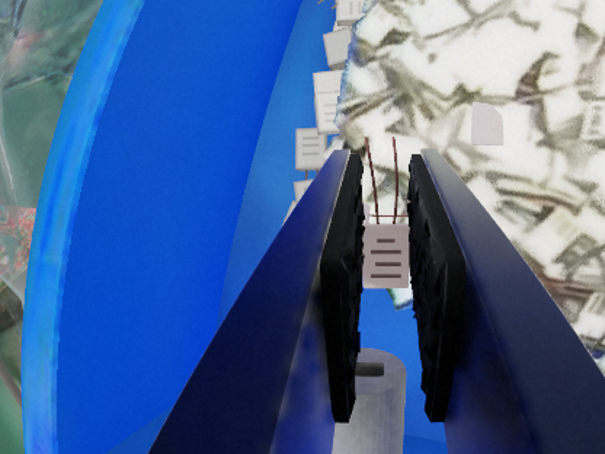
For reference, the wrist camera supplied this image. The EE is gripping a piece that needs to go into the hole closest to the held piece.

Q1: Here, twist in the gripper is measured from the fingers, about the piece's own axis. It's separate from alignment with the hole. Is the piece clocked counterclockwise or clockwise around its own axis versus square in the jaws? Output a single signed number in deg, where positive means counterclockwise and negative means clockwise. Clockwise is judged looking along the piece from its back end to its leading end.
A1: -2

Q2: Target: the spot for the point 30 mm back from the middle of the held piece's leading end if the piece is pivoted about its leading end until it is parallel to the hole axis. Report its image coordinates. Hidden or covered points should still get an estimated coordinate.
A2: [385, 155]

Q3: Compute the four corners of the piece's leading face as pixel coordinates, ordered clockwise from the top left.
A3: [364, 283], [408, 283], [409, 289], [362, 289]

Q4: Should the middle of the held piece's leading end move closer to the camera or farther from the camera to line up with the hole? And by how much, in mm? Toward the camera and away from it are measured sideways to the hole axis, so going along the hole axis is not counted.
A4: closer, 2.3 mm

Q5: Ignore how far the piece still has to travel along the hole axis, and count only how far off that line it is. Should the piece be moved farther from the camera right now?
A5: No

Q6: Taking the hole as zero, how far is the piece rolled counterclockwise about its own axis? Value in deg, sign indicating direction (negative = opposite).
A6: -1

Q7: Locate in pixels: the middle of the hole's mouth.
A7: [358, 369]

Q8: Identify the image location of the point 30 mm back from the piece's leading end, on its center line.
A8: [385, 155]

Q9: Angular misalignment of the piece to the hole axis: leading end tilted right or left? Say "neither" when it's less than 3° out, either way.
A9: neither

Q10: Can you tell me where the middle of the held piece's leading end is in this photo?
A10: [386, 286]

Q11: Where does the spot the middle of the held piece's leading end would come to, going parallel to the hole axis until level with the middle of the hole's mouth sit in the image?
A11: [385, 364]

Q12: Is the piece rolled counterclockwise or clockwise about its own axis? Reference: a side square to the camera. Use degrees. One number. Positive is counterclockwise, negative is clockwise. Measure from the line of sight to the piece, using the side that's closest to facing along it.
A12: -1

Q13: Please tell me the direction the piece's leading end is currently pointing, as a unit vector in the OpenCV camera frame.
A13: [0.02, 0.97, 0.23]

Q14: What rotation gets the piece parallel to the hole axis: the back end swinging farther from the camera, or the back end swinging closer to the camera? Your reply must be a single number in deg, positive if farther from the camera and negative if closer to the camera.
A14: -1

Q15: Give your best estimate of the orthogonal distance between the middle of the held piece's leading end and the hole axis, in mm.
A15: 7.2 mm
